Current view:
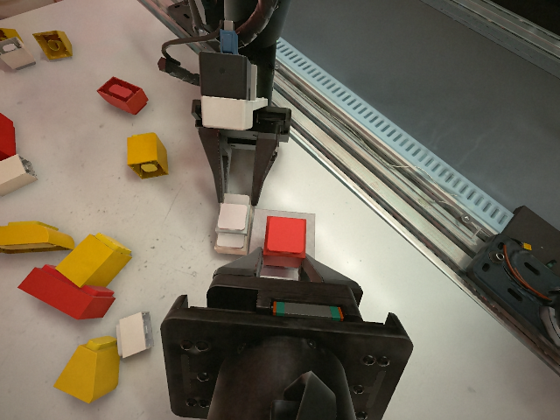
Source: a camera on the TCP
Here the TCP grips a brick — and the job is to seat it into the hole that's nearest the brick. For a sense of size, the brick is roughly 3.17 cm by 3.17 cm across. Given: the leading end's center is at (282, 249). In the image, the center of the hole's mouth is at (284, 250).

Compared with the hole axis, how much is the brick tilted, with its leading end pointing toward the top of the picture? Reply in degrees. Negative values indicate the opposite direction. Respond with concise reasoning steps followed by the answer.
Leading end at (282, 249)
30 mm back along its center line: (284, 239)
If it were straight, that would be at (284, 240)
The difference has a component of 1.3 px toward the top of the picture
At about 1.21 px/mm, that's 1.3 / 1.21 = 1.1 mm
Its upper end leans asin(1.1 / 30) = 2° that way, so its leading end points toward the bottom of the picture
=> -2
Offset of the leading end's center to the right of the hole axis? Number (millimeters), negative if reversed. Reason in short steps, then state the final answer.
Leading end at (282, 249), hole at (284, 250)
Gap along the axis ≈ 13.4 mm
Pushed straight in, it lands at (281, 252)
Its miss has a component of 2.8 px to the left
Scale that way ≈ 1.02 px/mm
Offset = 2.8 / 1.02 = 2.7 mm
=> -2.7
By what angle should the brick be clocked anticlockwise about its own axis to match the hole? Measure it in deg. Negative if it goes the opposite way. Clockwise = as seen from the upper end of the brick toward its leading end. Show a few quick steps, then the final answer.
Across its leading end, its midline runs from (265, 247) to (299, 250)
Matched to the hole, that would run from (265, 247) to (299, 250)
So it's rolled about 0°
=> 0
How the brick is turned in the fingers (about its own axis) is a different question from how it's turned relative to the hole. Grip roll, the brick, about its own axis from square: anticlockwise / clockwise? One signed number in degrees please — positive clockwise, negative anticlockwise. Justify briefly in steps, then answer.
Across its leading end, its midline runs from (265, 247) to (299, 250)
Square in the fingers, that would run from (265, 247) to (299, 250)
So it's rolled about 0°
=> 0
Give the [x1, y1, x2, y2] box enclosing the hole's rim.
[265, 232, 301, 268]
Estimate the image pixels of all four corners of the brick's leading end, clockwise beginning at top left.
(266, 231), (299, 234), (298, 267), (263, 264)
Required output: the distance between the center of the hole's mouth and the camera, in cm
22.4 cm
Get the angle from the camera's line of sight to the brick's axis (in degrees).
15°
